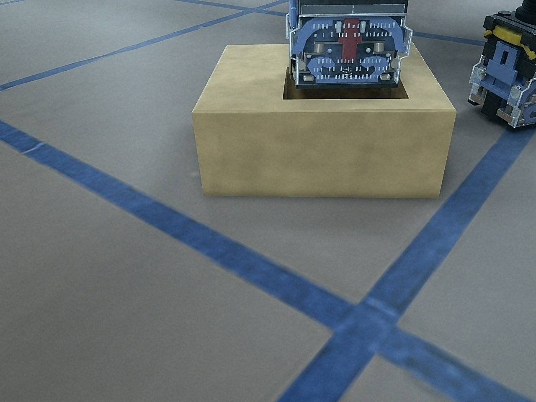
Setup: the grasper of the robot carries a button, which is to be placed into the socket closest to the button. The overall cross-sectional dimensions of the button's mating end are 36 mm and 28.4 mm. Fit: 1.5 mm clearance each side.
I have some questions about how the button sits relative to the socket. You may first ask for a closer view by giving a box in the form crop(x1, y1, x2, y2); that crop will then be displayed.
crop(200, 0, 440, 240)
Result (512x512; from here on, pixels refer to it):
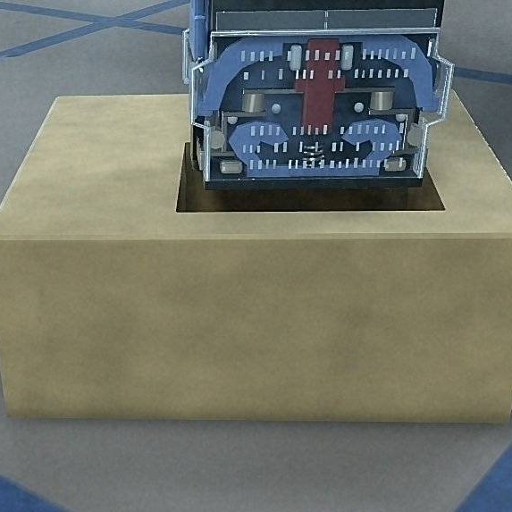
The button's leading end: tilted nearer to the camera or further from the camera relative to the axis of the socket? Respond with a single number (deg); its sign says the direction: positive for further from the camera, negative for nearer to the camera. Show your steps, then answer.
Leading end at (299, 161)
20 mm back along its center line: (308, 25)
If it were straight, that would be at (306, 27)
The difference has a component of 1.7 px further from the camera
At about 1.6 px/mm, that's 1.7 / 1.6 = 1.1 mm
Its tail end leans asin(1.1 / 20) = 3° that way, so its leading end points nearer to the camera
Final answer: -3
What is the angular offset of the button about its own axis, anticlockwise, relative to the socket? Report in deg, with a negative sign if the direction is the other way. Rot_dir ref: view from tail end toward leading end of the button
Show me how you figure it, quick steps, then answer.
Across its leading end, its midline runs from (191, 163) to (407, 159)
Matched to the socket, that would run from (191, 160) to (409, 162)
So it's rolled about 5° anticlockwise
Final answer: 5
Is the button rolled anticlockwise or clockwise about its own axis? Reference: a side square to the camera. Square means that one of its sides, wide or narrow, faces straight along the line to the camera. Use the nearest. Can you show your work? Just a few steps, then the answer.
Across its leading end, its midline runs from (191, 163) to (407, 159)
Square to the camera, that would run from (191, 158) to (410, 164)
So it's rolled about 9° anticlockwise
Final answer: anticlockwise
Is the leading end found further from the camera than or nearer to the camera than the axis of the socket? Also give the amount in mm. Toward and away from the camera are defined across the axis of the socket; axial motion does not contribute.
0.1 mm nearer
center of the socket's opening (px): (303, 173)
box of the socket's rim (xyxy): [175, 139, 446, 212]
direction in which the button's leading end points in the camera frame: [0.01, 0.85, 0.53]
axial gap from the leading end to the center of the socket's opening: 2.0 mm
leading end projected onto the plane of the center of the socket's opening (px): (298, 173)
